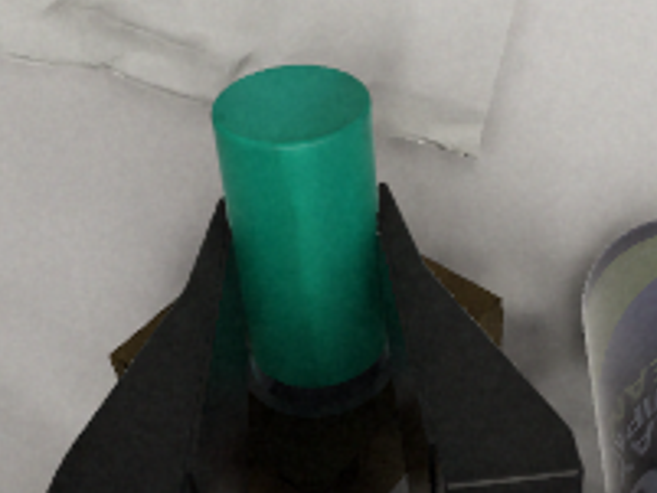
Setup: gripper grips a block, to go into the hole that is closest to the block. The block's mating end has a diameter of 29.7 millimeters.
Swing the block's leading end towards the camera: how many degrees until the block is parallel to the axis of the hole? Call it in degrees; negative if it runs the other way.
-8.1
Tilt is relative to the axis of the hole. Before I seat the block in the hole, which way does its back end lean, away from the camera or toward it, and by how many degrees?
Away from the camera, by 8.1 degrees.
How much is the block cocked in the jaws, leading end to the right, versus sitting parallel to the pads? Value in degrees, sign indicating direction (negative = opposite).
0.2
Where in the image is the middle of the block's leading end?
(319, 339)
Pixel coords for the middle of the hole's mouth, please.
(320, 348)
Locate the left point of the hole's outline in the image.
(250, 360)
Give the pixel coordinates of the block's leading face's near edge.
(327, 388)
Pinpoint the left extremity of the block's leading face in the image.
(249, 350)
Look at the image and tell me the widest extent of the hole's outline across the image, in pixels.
140
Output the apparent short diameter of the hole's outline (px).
110
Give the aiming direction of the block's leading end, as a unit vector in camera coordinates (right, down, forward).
[0.03, 0.83, 0.56]
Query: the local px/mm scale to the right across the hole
4.6
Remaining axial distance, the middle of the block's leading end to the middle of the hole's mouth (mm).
3.7 mm
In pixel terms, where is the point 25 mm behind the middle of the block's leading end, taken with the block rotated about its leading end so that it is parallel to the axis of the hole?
(306, 261)
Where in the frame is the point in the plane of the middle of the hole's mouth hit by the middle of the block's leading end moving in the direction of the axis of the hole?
(320, 349)
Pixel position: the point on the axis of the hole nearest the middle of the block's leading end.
(318, 337)
